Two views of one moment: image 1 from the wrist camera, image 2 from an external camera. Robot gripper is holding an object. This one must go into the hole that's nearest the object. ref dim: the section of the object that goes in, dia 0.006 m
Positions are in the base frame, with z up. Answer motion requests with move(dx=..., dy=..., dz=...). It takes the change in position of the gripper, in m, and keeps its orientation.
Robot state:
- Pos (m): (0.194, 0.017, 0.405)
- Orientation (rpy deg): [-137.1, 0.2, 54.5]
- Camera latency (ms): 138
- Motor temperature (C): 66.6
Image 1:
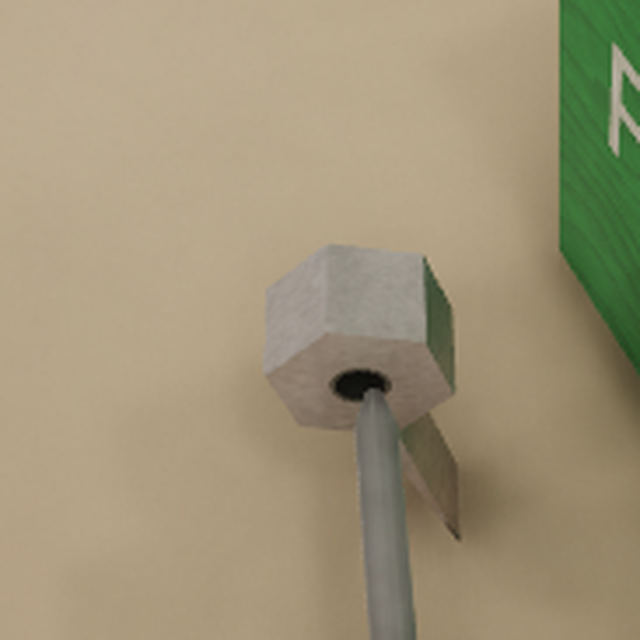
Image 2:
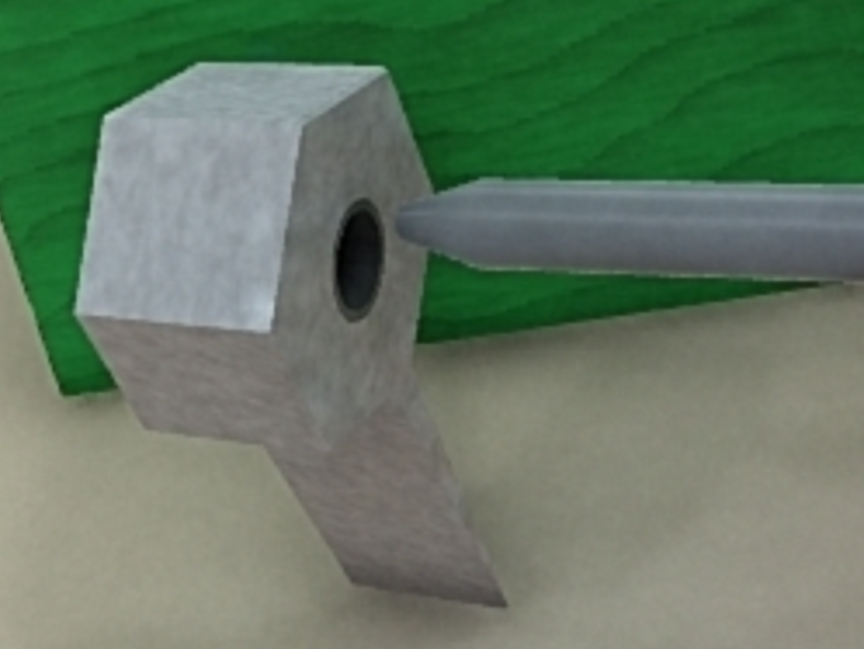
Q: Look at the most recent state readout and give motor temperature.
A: 66.6 C
